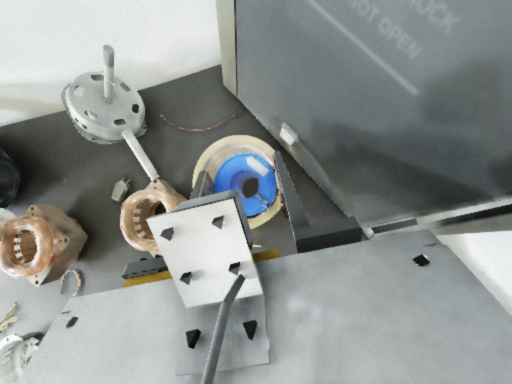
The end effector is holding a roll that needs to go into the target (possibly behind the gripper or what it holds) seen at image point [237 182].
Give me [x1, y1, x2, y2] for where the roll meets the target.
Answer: [150, 80, 350, 280]
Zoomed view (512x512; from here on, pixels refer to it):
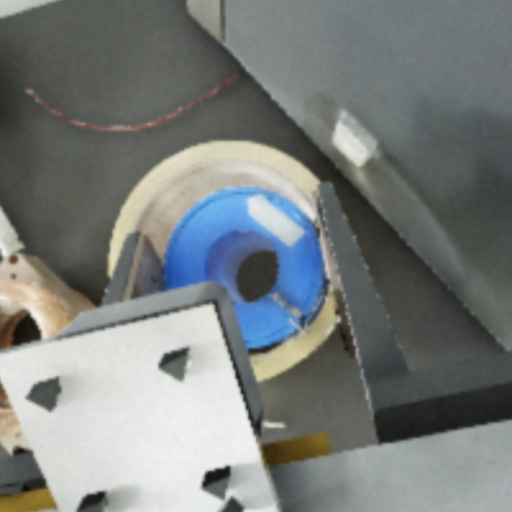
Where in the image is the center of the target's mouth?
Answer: [223, 261]
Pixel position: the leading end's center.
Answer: [265, 279]
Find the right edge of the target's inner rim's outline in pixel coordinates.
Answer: [325, 259]
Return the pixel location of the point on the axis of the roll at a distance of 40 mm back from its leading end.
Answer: [244, 268]
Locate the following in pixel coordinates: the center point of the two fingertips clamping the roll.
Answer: [238, 244]
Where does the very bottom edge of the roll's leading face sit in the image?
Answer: [264, 343]
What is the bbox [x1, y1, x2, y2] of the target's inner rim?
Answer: [129, 162, 324, 362]
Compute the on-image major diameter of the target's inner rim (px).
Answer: 202 px
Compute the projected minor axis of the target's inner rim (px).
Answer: 194 px
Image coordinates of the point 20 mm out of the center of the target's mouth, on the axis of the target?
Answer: [209, 255]
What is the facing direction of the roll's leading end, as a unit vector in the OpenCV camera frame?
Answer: [0.15, 0.07, 0.99]
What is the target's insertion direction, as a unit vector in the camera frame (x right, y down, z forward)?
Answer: [0.16, 0.06, 0.98]
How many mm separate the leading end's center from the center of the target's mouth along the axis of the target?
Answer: Hard to tell from this far: probably 0 to 19 mm. A closer look would help.
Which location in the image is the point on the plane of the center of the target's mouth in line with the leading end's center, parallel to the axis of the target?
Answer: [265, 279]
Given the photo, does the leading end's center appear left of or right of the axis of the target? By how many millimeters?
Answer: Right, 16.6 mm
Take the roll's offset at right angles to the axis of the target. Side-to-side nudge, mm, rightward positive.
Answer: -16.6 mm
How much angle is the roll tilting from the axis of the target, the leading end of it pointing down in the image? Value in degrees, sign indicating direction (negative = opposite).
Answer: 1
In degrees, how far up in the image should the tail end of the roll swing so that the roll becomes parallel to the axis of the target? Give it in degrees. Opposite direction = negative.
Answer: -1
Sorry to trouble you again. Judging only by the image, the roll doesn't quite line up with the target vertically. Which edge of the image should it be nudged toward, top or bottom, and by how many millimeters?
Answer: Top, 7.4 mm
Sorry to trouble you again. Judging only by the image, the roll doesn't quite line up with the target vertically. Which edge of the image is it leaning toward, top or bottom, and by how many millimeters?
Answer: Bottom, 7.4 mm
